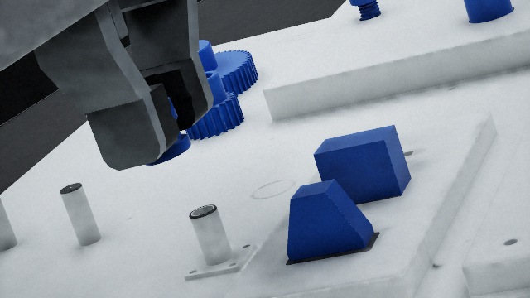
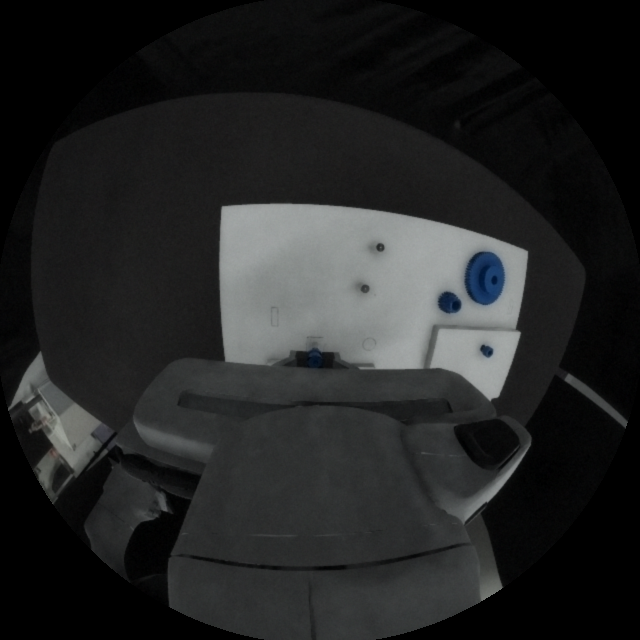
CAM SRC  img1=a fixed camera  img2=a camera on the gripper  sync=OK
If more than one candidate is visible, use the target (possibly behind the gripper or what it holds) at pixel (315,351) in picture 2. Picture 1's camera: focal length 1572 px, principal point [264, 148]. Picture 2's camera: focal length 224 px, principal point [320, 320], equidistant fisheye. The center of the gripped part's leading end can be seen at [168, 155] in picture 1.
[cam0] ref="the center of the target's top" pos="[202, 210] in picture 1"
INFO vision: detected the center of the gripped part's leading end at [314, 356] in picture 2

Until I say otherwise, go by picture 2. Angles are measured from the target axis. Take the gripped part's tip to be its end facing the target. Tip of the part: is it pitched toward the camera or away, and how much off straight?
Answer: Away, 4.8°

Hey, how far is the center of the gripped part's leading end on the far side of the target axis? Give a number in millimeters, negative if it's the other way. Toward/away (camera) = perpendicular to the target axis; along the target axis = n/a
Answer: -4
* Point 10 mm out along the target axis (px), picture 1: [191, 178]
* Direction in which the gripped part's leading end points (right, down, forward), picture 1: [0.38, 0.90, 0.22]
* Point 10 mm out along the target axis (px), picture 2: [315, 356]
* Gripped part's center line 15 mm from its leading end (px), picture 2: [314, 362]
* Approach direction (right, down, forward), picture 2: [-0.02, -0.28, 0.96]
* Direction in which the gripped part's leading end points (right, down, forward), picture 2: [-0.04, -0.20, 0.98]
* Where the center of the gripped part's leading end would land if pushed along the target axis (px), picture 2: [314, 348]
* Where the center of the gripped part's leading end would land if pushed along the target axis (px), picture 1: [189, 214]

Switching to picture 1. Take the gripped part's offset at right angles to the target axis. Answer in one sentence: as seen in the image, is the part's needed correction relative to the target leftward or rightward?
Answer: Its needed correction is rightward.

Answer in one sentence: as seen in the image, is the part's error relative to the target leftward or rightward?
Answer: Its error is leftward.
